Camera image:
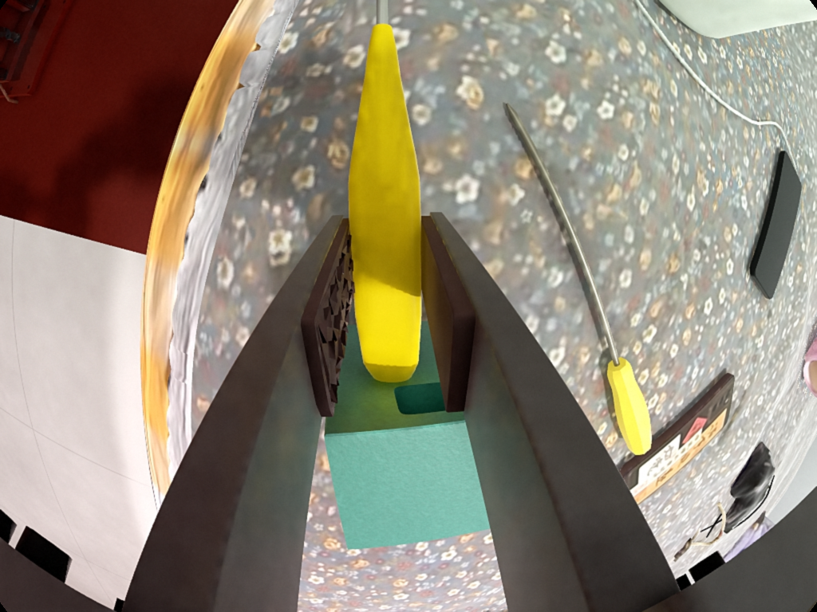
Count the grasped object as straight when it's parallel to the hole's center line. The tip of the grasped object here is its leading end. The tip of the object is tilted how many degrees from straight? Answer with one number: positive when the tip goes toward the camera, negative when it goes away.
-11°
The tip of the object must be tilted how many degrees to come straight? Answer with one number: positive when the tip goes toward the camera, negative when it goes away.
+11°
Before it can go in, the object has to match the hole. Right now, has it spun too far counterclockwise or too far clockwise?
clockwise
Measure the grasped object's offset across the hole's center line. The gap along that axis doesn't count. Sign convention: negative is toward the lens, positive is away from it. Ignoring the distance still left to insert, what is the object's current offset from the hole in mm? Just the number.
13
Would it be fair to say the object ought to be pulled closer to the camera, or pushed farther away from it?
pulled
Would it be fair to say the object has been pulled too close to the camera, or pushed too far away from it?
pushed
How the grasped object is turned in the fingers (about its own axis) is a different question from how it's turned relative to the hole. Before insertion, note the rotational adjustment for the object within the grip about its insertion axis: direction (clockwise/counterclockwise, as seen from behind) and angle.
Counterclockwise, 5°
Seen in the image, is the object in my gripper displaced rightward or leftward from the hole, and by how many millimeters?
Leftward, 12 mm
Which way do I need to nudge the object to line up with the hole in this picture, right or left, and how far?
Right, 12 mm
